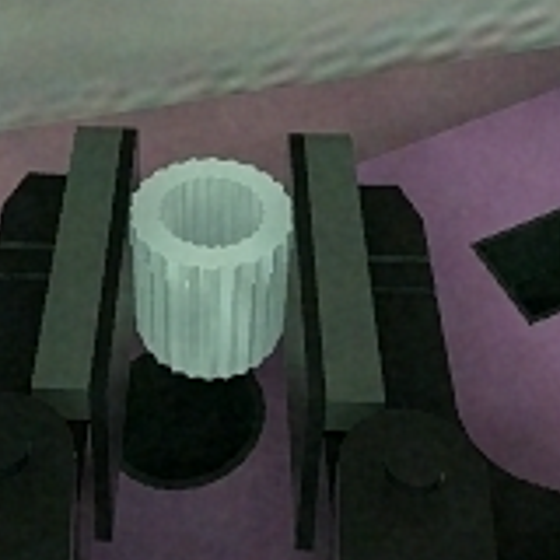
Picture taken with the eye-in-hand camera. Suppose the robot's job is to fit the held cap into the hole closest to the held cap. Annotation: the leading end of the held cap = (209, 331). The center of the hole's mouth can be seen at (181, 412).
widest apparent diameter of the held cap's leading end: 143 px
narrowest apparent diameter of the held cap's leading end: 107 px
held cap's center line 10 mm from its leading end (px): (210, 262)
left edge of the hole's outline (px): (108, 427)
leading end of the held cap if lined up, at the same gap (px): (164, 333)
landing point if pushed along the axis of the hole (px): (223, 411)
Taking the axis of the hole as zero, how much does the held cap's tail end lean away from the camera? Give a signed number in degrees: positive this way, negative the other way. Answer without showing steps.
+5
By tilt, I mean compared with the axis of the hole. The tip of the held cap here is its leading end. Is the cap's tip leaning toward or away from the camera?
It's leaning toward the camera.
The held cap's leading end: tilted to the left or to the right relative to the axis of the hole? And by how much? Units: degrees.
left, 8 degrees
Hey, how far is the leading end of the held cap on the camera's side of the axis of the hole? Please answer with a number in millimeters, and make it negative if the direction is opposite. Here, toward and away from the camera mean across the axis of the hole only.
+1
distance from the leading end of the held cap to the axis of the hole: 5 mm
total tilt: 10 degrees
